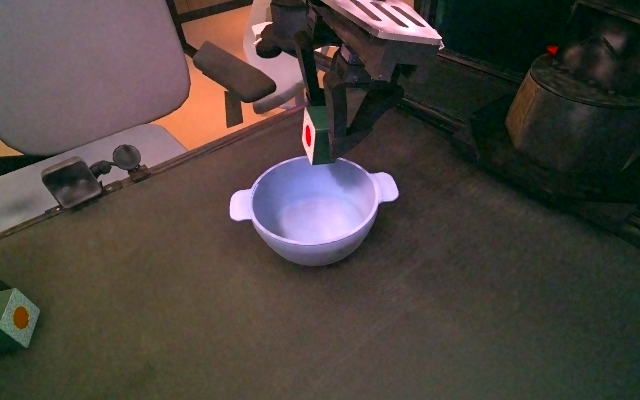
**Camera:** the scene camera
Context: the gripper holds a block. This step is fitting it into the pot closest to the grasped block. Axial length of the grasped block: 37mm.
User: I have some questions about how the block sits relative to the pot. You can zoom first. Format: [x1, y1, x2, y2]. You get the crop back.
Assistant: [140, 70, 380, 310]
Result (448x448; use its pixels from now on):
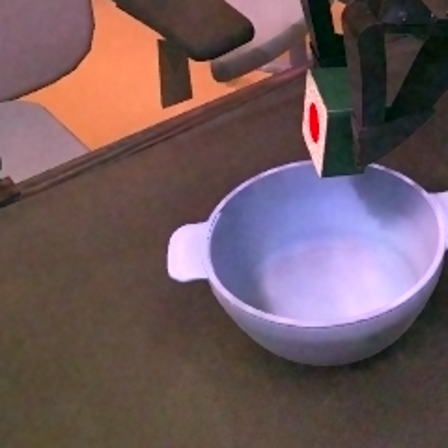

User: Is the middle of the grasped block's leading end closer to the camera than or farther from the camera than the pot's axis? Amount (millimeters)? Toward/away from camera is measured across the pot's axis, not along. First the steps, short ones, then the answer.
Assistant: Bottom at (332, 154), pot at (322, 231)
Gap along the axis ≈ 34.2 mm
Pushed straight in, it lands at (336, 208)
Its miss has a component of 21.8 px farther from the camera
Scale that way ≈ 1.3 px/mm
Offset = 21.8 / 1.3 = 16.8 mm
=> 16.8 mm farther

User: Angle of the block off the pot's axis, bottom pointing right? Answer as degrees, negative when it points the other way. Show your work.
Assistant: Bottom at (332, 154)
30 mm back along its center line: (338, 101)
If it were straight, that would be at (327, 100)
The difference has a component of 10.5 px right
At about 2.22 px/mm, that's 10.5 / 2.22 = 4.7 mm
Its top leans asin(4.7 / 30) = 9° that way, so its bottom points left
=> -9

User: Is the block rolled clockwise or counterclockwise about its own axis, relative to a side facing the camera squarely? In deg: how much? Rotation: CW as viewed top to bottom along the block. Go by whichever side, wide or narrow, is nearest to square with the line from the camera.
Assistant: 19° counterclockwise
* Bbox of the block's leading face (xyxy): [302, 130, 363, 180]
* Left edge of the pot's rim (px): (207, 241)
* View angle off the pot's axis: 48°
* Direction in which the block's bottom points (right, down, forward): [-0.10, 0.70, 0.70]
